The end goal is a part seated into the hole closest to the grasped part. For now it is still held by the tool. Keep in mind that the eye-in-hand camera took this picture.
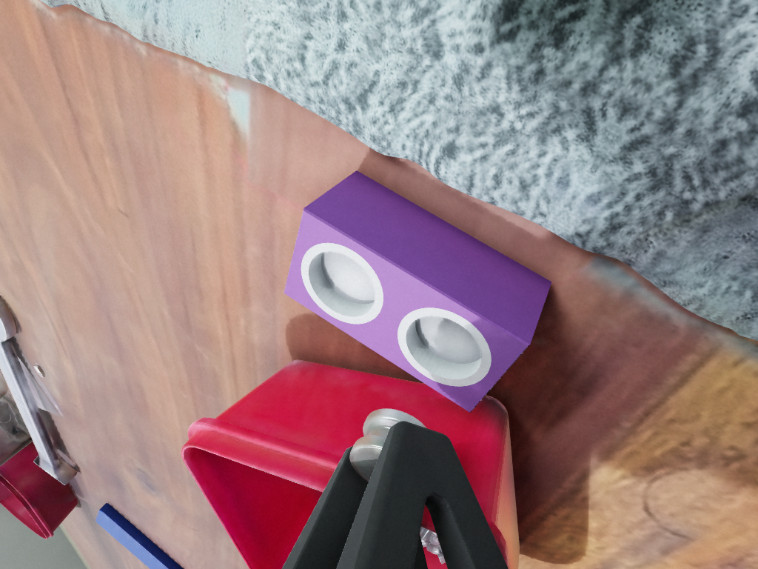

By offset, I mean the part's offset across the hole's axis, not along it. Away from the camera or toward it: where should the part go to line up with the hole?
Toward it
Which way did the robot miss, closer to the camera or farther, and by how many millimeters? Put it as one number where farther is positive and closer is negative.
+9 mm
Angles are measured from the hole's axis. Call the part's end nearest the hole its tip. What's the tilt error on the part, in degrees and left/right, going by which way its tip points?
6° left
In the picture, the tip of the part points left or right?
left
